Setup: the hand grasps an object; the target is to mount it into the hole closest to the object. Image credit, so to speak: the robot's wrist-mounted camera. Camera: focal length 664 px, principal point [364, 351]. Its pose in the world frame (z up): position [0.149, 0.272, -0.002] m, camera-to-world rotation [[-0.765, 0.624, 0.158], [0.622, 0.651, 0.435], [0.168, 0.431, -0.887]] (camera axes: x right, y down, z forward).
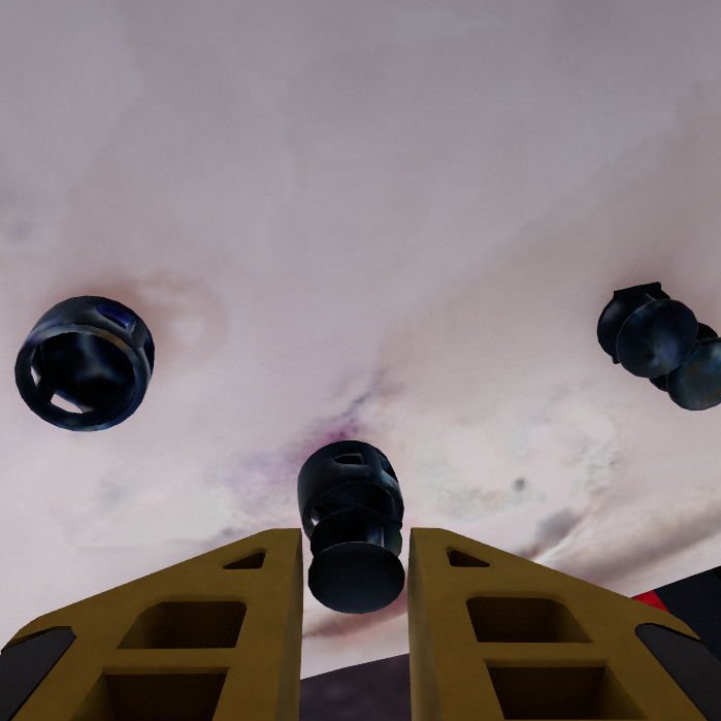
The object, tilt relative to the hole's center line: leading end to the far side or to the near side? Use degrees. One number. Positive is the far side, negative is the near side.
-4.1
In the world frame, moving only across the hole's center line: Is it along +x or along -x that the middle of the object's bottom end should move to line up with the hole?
+x
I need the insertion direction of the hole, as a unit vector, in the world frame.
[0.00, 0.00, -1.00]
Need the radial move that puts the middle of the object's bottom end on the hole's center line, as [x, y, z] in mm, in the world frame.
[0.9, 2.6, 0.0]
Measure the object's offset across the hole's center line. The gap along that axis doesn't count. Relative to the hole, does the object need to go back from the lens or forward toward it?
Back from the lens, 3 mm.
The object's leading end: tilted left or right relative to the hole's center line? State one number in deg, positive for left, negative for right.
-9.8
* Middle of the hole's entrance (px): [354, 518]
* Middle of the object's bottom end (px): [356, 540]
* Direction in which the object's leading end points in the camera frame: [-0.01, -0.52, 0.85]
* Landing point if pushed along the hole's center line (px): [348, 505]
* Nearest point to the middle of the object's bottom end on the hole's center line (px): [362, 553]
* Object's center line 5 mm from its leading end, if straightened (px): [361, 565]
